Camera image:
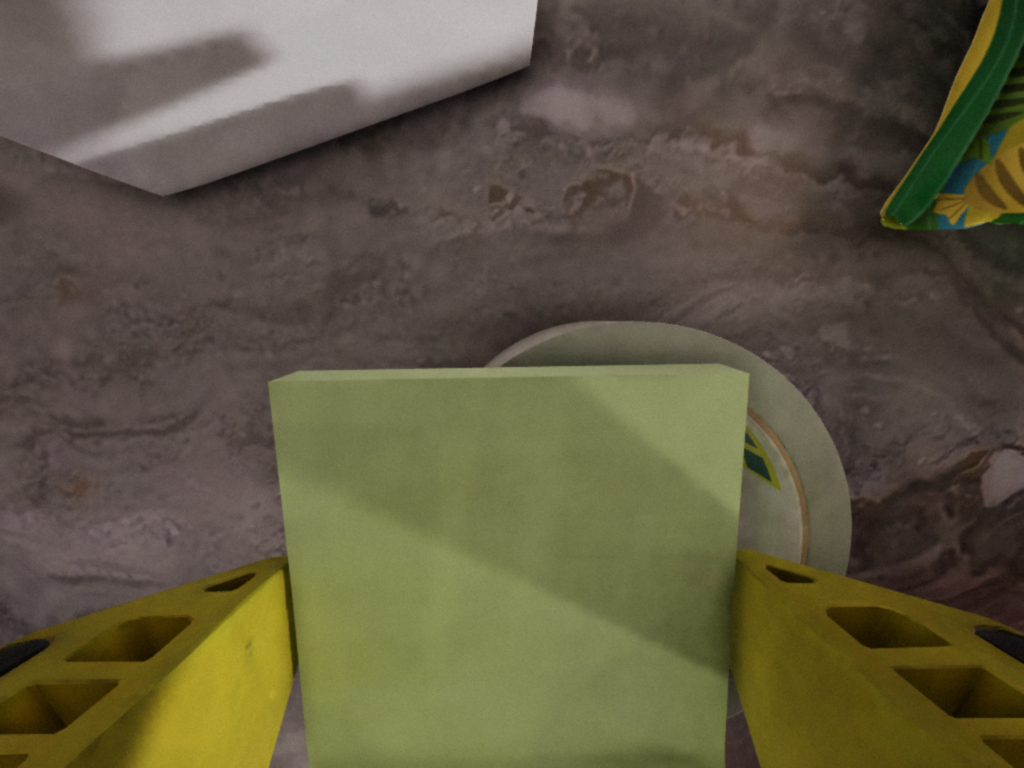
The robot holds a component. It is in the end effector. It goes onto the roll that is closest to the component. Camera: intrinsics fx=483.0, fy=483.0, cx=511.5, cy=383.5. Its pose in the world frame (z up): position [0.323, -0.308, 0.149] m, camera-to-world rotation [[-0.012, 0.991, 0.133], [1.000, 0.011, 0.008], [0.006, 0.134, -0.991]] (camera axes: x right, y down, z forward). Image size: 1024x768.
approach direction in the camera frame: [-0.01, -0.13, 0.99]
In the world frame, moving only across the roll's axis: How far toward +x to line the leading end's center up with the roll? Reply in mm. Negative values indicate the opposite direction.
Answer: 4
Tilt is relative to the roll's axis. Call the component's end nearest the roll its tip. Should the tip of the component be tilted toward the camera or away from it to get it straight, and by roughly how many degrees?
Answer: Away from the camera, 3°
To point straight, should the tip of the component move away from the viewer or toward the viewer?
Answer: away
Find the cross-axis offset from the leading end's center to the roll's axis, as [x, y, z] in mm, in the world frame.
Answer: [3.7, 26.3, 0.0]
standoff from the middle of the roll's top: 13 mm
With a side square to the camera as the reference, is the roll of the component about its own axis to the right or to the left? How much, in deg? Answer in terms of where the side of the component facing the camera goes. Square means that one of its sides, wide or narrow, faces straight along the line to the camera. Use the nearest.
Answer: 1 degree left
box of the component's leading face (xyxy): [297, 363, 720, 724]
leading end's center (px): (512, 558)
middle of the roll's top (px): (630, 546)
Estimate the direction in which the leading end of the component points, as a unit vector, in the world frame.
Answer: [-0.05, 0.01, -1.00]
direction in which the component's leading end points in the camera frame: [0.00, -0.19, 0.98]
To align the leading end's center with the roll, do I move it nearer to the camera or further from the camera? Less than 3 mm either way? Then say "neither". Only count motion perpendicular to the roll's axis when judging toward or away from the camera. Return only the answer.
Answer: further
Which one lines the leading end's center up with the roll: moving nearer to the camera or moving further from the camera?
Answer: further
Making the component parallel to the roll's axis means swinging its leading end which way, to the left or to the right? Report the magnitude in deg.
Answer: 1 degree left
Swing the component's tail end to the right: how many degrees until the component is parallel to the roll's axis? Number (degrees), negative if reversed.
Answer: 1
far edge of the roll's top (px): (681, 738)
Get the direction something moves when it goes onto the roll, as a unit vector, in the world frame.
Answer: [0.00, 0.00, -1.00]
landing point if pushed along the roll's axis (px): (511, 529)
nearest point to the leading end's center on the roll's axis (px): (646, 577)
